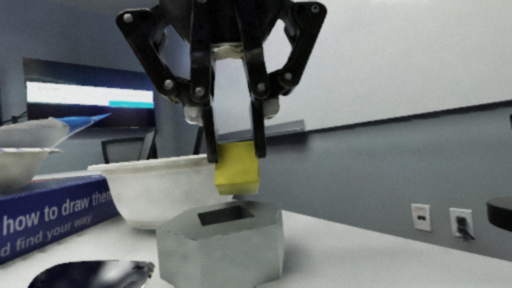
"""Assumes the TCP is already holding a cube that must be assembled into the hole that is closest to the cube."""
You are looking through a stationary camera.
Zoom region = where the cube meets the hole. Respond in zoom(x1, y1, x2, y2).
zoom(160, 130, 310, 280)
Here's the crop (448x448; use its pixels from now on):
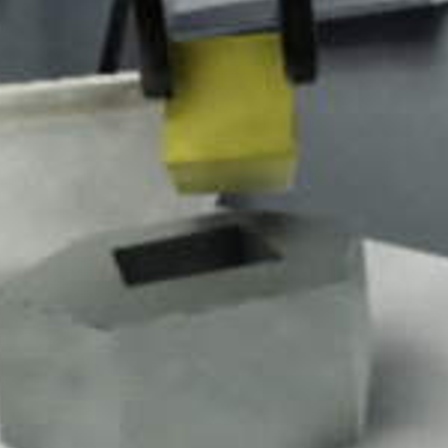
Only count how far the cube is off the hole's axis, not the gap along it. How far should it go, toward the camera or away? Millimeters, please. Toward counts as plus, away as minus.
+17.5 mm
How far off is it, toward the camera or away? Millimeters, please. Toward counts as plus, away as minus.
-17.5 mm
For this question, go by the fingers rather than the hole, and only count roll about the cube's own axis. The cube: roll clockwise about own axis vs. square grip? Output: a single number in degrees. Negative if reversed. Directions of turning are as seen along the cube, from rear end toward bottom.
-1
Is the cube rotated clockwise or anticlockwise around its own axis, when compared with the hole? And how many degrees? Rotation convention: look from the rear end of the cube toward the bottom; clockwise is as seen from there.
clockwise, 16°
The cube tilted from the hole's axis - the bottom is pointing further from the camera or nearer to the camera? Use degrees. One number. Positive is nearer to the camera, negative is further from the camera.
24
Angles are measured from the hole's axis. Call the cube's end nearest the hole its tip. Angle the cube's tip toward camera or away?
away
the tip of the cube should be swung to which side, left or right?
right
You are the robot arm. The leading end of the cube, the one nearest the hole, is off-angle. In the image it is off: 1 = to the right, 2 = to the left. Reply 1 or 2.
2
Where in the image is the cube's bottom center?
(233, 179)
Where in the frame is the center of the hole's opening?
(191, 252)
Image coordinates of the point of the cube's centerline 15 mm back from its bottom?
(231, 115)
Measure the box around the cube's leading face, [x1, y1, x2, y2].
[165, 156, 297, 196]
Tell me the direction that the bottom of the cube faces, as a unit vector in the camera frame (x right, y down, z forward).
[0.06, 0.90, -0.43]
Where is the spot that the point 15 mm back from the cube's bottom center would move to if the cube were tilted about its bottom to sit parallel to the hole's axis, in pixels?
(226, 112)
